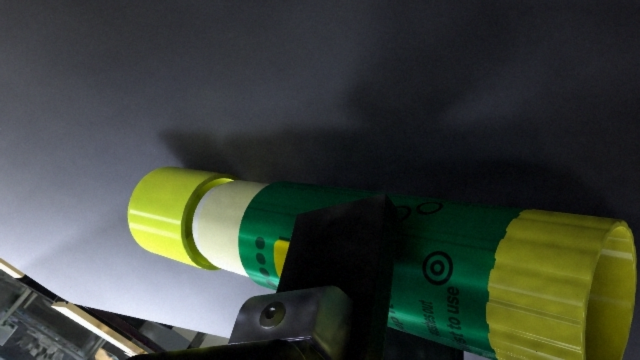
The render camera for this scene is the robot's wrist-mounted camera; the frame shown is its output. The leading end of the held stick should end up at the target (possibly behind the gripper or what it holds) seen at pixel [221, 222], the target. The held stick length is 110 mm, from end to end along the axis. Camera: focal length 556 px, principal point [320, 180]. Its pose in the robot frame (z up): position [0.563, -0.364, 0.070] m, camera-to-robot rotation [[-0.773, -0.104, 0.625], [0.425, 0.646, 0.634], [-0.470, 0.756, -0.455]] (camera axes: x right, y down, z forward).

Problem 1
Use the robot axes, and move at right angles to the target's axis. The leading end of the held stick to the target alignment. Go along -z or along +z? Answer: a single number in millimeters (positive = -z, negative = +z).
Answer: 0.6

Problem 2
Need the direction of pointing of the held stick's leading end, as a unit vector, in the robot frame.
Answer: [1.00, 0.07, -0.03]

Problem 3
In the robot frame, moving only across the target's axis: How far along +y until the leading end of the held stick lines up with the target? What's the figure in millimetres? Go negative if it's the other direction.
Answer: 1.6

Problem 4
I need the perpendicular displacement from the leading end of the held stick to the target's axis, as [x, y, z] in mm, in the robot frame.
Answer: [0.0, 1.6, -0.6]

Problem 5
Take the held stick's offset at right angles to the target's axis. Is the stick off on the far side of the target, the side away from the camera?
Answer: No

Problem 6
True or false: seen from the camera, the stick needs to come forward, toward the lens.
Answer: False

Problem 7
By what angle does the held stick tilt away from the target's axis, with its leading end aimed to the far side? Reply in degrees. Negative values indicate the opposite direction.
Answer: 5
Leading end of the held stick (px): [225, 222]
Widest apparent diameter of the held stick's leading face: 81 px
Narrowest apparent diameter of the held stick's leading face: 64 px
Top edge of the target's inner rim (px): [231, 179]
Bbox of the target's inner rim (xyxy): [185, 179, 252, 265]
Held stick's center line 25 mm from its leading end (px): [280, 234]
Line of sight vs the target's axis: 42°
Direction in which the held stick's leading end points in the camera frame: [-0.73, -0.08, 0.68]
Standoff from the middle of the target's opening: 3.9 mm
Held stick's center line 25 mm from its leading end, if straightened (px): [285, 236]
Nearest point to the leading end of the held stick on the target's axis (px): [229, 224]
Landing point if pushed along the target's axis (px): [217, 220]
